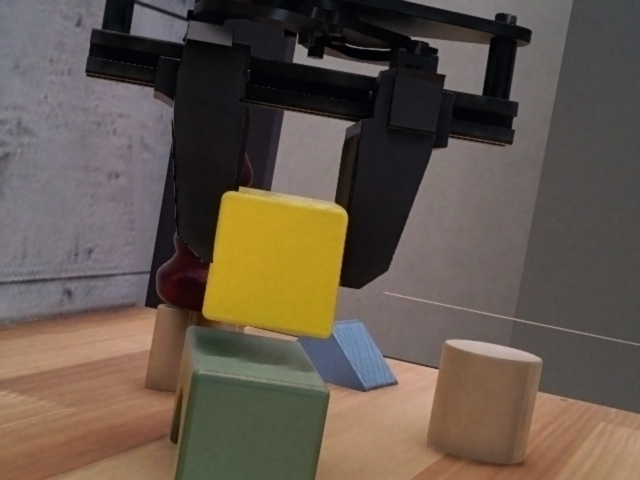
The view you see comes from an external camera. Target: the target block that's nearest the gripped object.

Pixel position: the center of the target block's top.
(253, 353)
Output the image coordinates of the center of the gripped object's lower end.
(268, 320)
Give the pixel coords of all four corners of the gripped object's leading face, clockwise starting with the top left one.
(211, 301), (329, 321), (330, 340), (200, 318)
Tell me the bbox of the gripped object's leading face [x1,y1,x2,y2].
[200, 301, 330, 340]
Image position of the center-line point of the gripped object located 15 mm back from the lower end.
(278, 257)
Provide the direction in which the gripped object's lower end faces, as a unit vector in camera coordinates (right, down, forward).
[-0.17, 0.98, 0.08]
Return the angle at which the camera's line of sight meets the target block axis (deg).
80.5
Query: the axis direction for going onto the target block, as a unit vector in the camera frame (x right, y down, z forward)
[-0.17, 0.98, 0.07]
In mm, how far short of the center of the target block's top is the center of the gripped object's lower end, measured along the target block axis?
8.3 mm
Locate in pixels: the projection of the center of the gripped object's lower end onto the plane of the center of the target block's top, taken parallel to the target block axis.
(262, 354)
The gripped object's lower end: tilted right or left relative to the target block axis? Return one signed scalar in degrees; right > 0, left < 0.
0.3
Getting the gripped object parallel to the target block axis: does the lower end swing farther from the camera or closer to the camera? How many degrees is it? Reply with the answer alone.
0.6 degrees closer
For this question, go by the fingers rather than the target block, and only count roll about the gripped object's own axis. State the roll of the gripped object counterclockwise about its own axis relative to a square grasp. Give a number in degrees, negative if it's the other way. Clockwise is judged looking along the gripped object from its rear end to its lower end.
-6.7
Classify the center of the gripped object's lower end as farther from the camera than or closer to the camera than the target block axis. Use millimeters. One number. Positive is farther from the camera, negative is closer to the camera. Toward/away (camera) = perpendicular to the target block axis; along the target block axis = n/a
0.3
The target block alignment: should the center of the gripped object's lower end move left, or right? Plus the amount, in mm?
2.2 mm left
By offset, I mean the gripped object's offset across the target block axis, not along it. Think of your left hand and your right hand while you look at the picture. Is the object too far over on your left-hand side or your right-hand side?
It's too far over on the right-hand side.
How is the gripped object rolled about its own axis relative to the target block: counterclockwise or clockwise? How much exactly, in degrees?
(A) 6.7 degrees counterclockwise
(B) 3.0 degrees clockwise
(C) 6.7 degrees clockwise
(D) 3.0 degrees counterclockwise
C
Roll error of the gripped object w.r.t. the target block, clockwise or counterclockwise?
clockwise
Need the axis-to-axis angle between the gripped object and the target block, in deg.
0.7
